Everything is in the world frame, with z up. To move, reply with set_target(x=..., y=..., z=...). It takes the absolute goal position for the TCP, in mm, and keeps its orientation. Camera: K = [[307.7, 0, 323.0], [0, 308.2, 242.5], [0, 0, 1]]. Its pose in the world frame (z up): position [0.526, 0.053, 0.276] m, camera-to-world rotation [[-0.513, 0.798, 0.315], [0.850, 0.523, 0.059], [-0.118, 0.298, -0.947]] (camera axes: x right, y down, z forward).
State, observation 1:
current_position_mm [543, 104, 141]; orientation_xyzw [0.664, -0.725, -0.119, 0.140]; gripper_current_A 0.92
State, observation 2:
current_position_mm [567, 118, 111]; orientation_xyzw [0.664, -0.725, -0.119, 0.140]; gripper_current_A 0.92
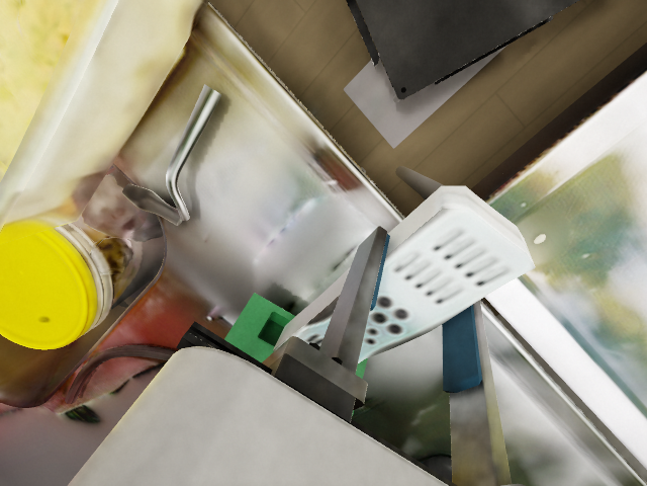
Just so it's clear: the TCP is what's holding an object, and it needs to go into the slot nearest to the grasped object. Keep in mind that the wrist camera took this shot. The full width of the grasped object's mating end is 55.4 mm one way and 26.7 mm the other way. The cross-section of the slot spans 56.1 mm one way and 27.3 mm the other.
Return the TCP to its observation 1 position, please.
set_target(x=543, y=104, z=141)

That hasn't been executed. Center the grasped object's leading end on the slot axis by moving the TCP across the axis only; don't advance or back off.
set_target(x=563, y=103, z=103)
